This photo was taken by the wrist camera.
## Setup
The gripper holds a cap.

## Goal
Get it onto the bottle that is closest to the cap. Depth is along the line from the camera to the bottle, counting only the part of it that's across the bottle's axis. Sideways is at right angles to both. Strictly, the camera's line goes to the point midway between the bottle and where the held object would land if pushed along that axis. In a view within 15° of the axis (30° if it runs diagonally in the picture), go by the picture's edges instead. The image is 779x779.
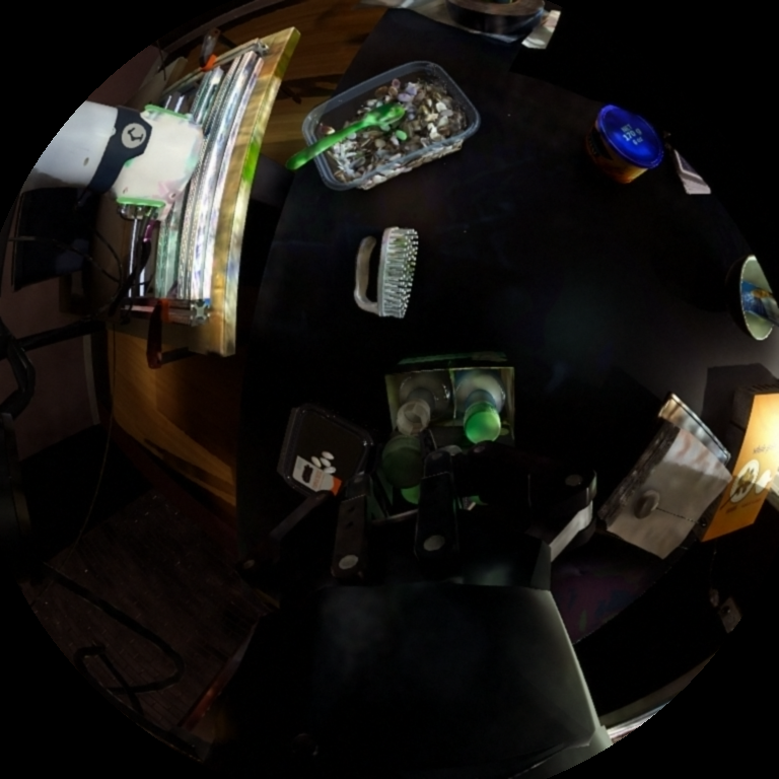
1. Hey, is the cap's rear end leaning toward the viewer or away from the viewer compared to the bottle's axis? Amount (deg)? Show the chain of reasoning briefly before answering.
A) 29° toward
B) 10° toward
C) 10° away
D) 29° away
Leading end at [404, 454]
20 mm back along its center line: [404, 469]
If it were straight, that would be at [396, 472]
The difference has a component of 5.3 px toward the viewer
At about 1.53 px/mm, that's 5.3 / 1.53 = 3.5 mm
Its rear end leans asin(3.5 / 20) = 10° that way, so its leading end points away from the viewer
Final answer: B
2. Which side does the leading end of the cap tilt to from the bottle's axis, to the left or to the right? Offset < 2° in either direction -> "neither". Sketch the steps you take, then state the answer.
Leading end at [404, 454]
20 mm back along its center line: [404, 469]
If it were straight, that would be at [396, 472]
The difference has a component of 6.2 px to the right
At about 1.89 px/mm, that's 6.2 / 1.89 = 3.3 mm
Its rear end leans asin(3.3 / 20) = 9° that way, so its leading end points to the left
Final answer: Left
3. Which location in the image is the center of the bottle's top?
[410, 423]
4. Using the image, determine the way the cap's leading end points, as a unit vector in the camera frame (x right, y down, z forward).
[0.04, -0.20, 0.98]
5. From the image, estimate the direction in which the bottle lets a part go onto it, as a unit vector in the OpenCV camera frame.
[0.26, -0.29, 0.92]
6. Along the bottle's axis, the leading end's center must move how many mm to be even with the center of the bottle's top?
35.9 mm
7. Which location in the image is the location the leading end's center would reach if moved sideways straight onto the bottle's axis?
[398, 448]
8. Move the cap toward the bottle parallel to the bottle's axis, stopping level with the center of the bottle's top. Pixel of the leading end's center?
[415, 429]
